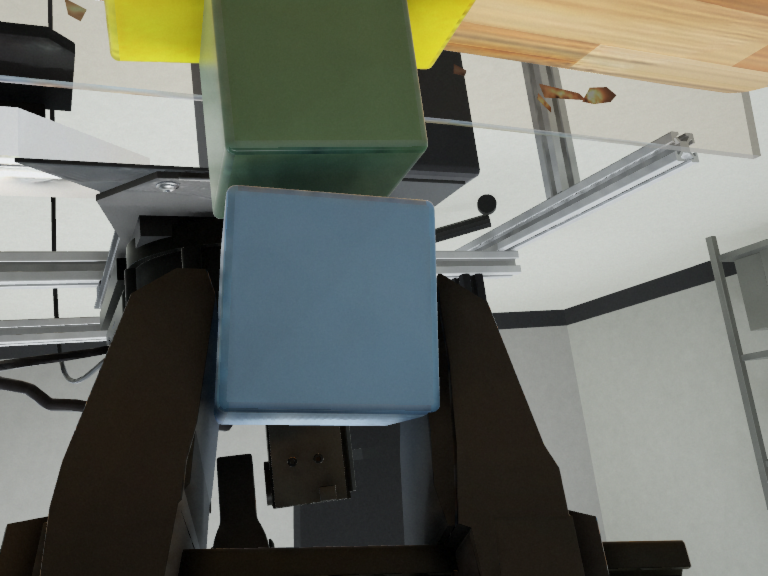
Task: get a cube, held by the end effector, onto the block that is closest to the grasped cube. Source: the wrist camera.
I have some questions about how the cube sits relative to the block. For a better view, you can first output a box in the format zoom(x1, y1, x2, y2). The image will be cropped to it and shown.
zoom(120, 90, 590, 560)
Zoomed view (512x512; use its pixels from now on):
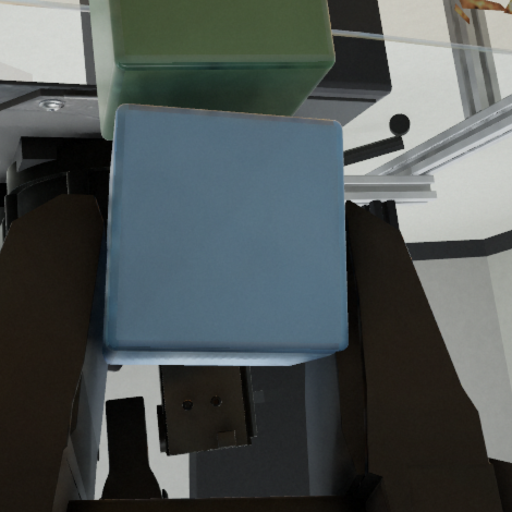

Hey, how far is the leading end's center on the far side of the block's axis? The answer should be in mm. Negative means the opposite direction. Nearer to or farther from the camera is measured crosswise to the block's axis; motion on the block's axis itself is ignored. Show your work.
Leading end at (217,145), block at (211,106)
Gap along the axis ≈ 5.8 mm
Pushed straight on, it lands at (212,106)
Its miss has a component of 0.1 px to the near side
Scale that way ≈ 2.42 px/mm
Offset = 0.1 / 2.42 = 0.0 mm
Final answer: 0.0

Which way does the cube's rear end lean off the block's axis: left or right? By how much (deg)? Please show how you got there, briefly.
Leading end at (217,145)
30 mm back along its center line: (213,359)
If it were straight, that would be at (242,357)
The difference has a component of 28.6 px left
At about 7.51 px/mm, that's 28.6 / 7.51 = 3.8 mm
Its rear end leans asin(3.8 / 30) = 7° that way, so its leading end points right
Final answer: Left, 7°

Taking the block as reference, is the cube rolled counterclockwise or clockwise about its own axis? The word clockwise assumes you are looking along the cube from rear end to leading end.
Counterclockwise

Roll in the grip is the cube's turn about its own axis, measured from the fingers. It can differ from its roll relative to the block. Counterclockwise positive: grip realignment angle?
+6°

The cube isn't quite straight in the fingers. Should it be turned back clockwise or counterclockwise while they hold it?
It should be turned back counterclockwise, 6 degrees.

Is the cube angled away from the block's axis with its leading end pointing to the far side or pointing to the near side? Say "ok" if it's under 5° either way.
ok

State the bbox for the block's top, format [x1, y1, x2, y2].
[100, 64, 341, 143]

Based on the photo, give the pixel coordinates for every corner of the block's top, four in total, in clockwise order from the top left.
(114,66), (341,64), (281,136), (100,143)

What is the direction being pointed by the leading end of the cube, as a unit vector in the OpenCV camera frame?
[0.00, -0.97, 0.24]

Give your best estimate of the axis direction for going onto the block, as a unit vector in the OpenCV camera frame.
[-0.13, -0.97, 0.20]

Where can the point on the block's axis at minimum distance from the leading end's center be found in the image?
(215,145)

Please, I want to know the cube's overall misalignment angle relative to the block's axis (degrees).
7°
